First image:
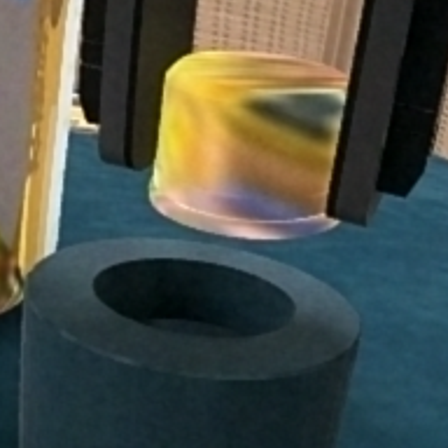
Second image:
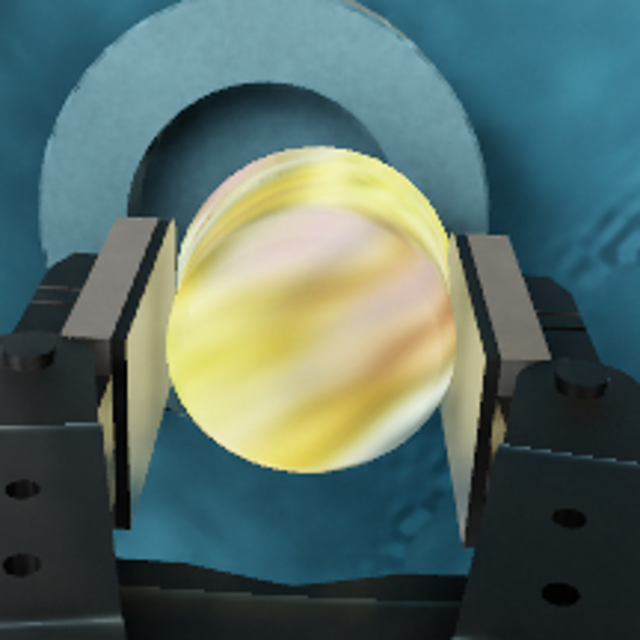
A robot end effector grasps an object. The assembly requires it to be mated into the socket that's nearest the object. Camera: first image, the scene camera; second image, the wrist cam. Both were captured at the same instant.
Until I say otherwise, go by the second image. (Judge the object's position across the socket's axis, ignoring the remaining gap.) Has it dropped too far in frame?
Yes
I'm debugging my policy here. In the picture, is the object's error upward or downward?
Downward
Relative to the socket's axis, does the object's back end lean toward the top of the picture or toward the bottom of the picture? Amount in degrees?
Down, 9°
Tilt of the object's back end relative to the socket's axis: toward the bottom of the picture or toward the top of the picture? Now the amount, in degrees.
Down, 9°
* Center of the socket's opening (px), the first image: (195,293)
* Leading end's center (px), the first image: (247,199)
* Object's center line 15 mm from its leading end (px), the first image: (257,118)
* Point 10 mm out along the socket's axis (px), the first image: (202,244)
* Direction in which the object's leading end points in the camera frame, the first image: [-0.15, 0.90, 0.40]
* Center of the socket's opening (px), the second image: (261,218)
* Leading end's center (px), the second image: (314,275)
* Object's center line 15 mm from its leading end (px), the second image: (310,324)
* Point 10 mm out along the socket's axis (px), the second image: (256,232)
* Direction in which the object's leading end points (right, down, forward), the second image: [0.04, -0.36, 0.93]
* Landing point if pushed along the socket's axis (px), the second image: (317,240)
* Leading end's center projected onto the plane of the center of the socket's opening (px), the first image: (229,309)
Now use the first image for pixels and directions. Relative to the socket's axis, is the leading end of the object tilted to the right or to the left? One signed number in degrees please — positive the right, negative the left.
+3
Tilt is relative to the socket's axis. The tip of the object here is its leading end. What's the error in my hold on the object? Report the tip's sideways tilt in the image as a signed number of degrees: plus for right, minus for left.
3°
